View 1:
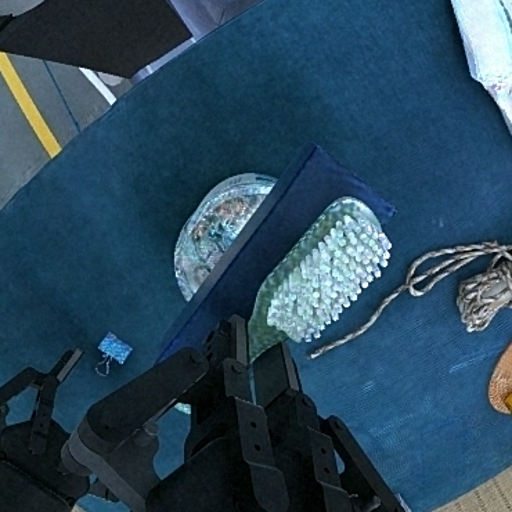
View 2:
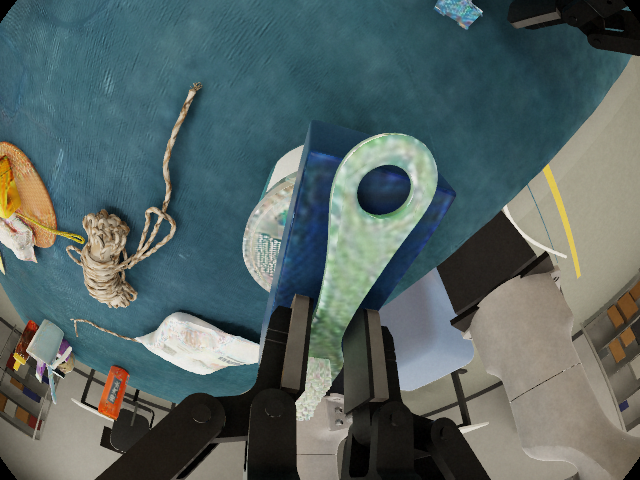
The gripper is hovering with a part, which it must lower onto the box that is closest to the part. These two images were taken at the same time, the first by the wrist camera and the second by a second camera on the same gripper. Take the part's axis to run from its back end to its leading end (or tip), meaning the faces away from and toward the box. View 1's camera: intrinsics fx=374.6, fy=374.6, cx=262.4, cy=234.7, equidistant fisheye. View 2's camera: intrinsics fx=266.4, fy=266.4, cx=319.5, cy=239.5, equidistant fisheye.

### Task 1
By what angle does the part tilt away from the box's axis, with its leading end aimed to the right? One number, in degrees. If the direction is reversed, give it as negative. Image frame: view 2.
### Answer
-1

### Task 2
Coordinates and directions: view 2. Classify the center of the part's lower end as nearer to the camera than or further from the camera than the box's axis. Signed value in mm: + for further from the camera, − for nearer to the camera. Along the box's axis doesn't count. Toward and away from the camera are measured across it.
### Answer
-11

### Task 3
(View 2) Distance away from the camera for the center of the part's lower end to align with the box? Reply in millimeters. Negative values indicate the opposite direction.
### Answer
11

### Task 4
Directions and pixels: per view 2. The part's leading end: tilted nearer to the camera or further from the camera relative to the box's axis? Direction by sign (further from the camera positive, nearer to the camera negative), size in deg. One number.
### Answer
7
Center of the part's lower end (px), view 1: (260, 331)
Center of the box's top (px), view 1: (264, 299)
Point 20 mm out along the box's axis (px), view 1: (266, 319)
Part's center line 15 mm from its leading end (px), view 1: (259, 351)
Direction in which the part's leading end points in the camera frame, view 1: [0.03, -0.42, 0.91]
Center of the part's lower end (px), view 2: (323, 327)
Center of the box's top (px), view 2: (324, 314)
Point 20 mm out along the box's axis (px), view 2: (326, 352)
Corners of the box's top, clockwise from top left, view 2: (308, 147), (460, 191), (331, 374), (258, 367)
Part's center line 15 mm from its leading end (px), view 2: (324, 357)
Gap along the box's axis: 14 mm
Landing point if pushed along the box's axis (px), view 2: (322, 302)
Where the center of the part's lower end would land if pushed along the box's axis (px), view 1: (260, 317)

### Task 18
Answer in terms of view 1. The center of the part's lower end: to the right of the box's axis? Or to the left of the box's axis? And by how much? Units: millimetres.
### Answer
Left, 3 mm

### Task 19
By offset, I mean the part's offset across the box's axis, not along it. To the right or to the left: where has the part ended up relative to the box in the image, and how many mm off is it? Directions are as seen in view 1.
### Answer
To the left, 3 mm

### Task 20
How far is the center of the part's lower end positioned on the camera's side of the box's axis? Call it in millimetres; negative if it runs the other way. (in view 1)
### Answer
-10

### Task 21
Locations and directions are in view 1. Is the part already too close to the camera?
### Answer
No
